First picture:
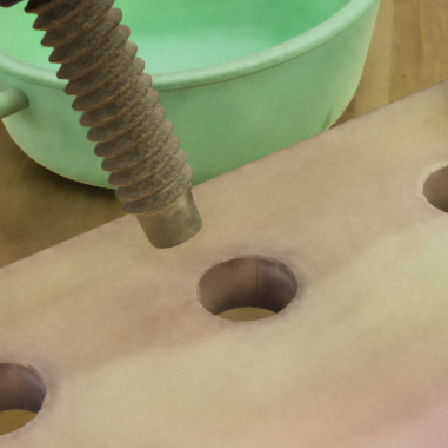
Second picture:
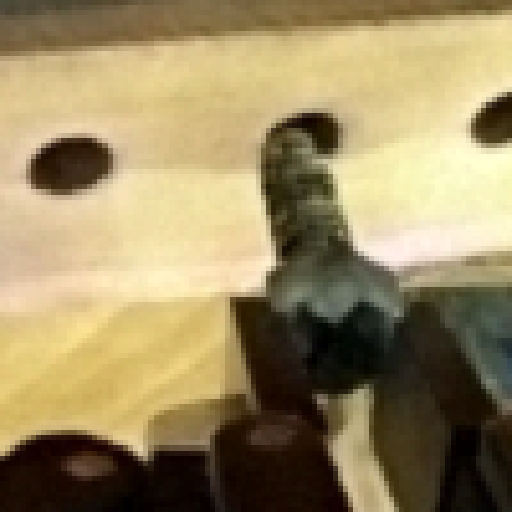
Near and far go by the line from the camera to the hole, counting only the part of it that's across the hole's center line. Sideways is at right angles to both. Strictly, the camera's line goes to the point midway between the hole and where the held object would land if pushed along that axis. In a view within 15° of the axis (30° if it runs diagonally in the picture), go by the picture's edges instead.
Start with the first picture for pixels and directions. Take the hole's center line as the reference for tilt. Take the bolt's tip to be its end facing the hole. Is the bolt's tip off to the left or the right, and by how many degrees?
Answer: The right, 18°

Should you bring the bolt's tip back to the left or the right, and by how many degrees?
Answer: The left, 18°

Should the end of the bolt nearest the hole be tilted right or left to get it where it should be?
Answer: left

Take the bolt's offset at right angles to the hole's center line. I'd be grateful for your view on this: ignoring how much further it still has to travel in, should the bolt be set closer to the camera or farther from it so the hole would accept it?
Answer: closer

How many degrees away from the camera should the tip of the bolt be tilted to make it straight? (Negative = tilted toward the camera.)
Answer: 11°

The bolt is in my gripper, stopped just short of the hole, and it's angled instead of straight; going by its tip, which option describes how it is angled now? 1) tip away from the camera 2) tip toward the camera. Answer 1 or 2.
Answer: 2

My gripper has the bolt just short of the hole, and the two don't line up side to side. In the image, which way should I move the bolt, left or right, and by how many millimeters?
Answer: Right, 9.2 mm

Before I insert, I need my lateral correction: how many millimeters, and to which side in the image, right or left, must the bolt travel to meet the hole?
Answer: 9.2 mm, right

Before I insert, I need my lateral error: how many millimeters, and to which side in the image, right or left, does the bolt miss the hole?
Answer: 9.2 mm, left
